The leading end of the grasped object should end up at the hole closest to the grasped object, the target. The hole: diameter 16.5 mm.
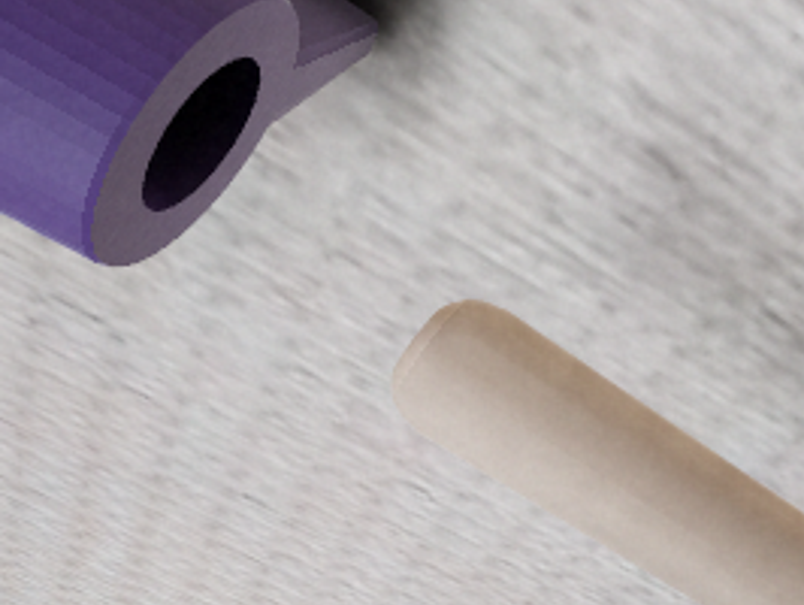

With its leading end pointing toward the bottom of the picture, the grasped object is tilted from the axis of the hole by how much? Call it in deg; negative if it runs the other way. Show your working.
Leading end at [417, 340]
30 mm back along its center line: [677, 503]
If it were straight, that would be at [684, 490]
The difference has a component of 14.8 px toward the bottom of the picture
At about 9.25 px/mm, that's 14.8 / 9.25 = 1.6 mm
Its rear end leans asin(1.6 / 30) = 3° that way, so its leading end points toward the top of the picture
=> -3

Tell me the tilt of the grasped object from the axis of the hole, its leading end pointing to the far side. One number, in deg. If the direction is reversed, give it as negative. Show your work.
If it were straight, the grasped object would be seen about 85° from end-on
It's seen about 84° from end-on
Its rear end leans 85 - 84 = 1° to the near side, so its leading end points to the far side
=> 1

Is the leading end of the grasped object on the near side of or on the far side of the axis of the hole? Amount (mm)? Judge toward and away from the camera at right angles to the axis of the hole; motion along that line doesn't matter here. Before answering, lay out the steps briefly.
Leading end at [417, 340], hole at [203, 135]
Gap along the axis ≈ 23.8 mm
Pushed straight in, it lands at [161, 197]
Its miss has a component of 1.4 px to the far side
Scale that way ≈ 4.01 px/mm
Offset = 1.4 / 4.01 = 0.3 mm
=> Far side, 0.3 mm

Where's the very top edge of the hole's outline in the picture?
[256, 61]

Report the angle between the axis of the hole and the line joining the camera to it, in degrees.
73 deg
